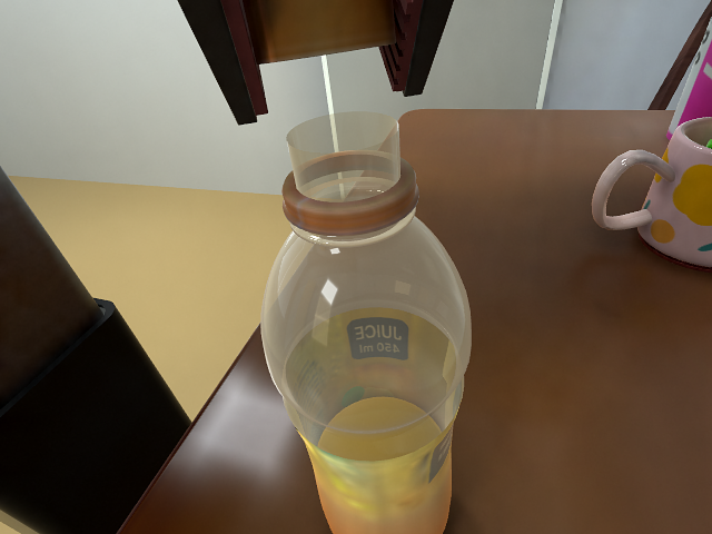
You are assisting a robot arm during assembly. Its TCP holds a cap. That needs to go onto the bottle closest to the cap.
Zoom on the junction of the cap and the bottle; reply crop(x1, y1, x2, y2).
crop(130, 0, 480, 350)
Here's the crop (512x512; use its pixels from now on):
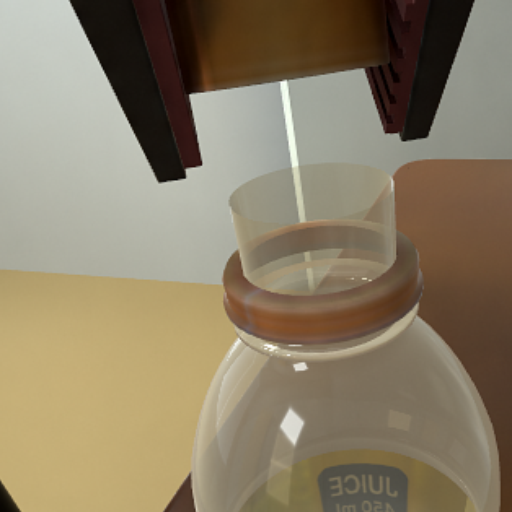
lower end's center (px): (285, 78)
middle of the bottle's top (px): (319, 256)
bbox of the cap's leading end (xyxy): [181, 63, 389, 95]
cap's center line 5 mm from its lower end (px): (279, 41)
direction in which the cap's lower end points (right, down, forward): [0.13, 0.86, 0.49]
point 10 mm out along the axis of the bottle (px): (312, 198)
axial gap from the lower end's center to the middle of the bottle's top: 26 mm
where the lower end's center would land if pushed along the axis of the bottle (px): (305, 234)

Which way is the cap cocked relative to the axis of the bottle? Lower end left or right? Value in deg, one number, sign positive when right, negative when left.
1

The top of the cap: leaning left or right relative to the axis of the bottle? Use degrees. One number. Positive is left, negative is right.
1

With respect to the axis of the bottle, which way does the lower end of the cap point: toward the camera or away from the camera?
toward

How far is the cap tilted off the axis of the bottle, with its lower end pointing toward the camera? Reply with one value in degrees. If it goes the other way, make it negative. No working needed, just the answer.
9

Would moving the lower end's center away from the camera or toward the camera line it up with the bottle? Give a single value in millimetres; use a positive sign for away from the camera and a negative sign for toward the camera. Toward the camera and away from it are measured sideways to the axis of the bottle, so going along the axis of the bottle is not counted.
-10

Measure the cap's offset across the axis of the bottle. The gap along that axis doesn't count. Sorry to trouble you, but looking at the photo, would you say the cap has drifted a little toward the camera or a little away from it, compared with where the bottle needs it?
away
